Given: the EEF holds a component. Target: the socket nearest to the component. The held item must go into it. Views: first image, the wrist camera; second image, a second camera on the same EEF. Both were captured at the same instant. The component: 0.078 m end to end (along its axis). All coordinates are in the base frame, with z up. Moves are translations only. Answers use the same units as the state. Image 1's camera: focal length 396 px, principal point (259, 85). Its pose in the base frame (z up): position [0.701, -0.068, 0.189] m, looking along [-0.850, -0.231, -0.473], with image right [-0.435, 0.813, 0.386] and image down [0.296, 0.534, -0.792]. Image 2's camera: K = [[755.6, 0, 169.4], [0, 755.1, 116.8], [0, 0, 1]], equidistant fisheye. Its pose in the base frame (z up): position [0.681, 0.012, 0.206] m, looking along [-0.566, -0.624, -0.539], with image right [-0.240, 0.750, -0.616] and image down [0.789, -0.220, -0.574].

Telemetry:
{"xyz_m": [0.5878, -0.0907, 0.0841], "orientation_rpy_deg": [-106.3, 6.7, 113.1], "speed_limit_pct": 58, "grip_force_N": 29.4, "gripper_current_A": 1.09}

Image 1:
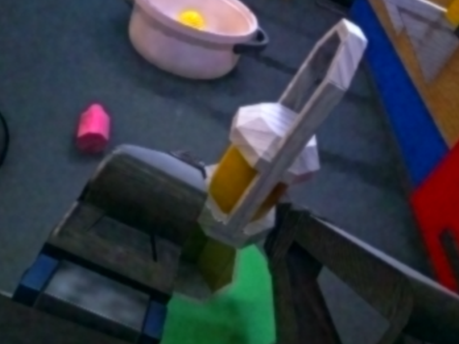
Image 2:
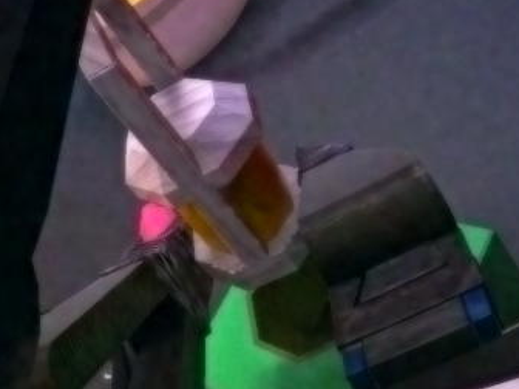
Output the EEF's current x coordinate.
0.5878 m

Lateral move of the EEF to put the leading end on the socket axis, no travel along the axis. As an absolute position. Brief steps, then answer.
Now at [0.5878, -0.0907, 0.0841]
Move by [0.0000, -0.0046, 0.0000]
x: 0.5878 + 0.0000 = 0.5878
y: -0.0907 - 0.0046 = -0.0953
z: 0.0841 + 0.0000 = 0.0841
Answer: [0.5878, -0.0953, 0.0841]
